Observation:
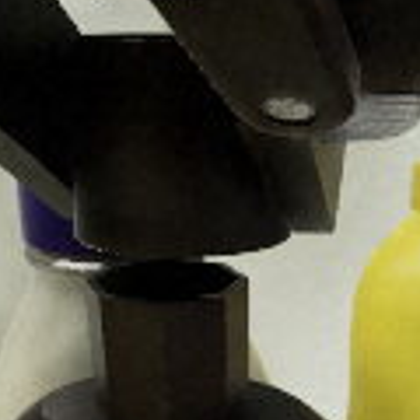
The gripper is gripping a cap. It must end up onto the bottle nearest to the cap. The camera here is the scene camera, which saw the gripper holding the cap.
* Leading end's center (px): (184, 232)
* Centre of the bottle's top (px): (166, 278)
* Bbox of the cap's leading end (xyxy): [74, 212, 291, 259]
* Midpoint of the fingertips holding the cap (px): (205, 164)
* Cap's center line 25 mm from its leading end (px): (179, 47)
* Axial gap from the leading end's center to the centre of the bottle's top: 8.6 mm
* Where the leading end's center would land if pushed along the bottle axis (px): (186, 288)
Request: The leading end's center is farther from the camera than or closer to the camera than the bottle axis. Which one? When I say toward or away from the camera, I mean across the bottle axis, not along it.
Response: Closer
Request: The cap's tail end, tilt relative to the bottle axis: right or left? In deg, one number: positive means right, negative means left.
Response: +0.6
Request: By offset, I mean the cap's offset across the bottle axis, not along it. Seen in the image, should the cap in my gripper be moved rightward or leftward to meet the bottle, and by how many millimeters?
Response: Leftward, 3.1 mm
